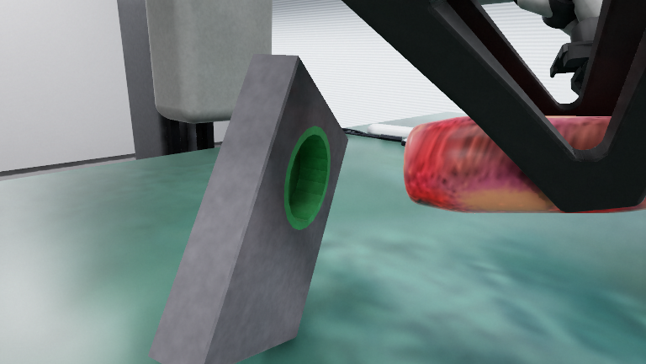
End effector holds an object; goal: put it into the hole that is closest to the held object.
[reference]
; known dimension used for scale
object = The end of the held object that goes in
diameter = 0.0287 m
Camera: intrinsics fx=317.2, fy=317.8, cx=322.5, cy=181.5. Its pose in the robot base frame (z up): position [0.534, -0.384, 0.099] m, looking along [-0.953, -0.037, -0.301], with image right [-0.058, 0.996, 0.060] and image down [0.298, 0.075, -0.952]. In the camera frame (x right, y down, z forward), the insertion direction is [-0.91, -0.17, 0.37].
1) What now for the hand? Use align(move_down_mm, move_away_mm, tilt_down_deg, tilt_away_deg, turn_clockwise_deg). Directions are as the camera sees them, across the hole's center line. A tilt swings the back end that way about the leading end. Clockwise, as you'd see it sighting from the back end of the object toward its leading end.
align(10.6, -6.8, 8, 9, 0)

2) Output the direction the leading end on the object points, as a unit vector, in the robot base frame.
[-0.45, -0.87, -0.18]

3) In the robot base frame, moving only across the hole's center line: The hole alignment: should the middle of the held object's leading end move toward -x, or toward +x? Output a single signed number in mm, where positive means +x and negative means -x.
9

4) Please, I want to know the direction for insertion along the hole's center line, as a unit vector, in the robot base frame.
[-0.35, -0.94, 0.00]

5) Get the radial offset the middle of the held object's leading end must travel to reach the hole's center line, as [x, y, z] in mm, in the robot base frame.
[8.8, -3.3, -8.3]
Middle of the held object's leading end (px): (412, 164)
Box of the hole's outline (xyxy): [288, 134, 327, 222]
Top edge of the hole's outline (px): (317, 134)
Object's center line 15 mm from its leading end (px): (460, 164)
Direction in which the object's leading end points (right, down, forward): [-0.86, -0.03, 0.52]
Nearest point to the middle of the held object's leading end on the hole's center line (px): (404, 196)
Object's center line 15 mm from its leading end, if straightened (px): (460, 172)
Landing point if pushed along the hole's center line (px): (322, 151)
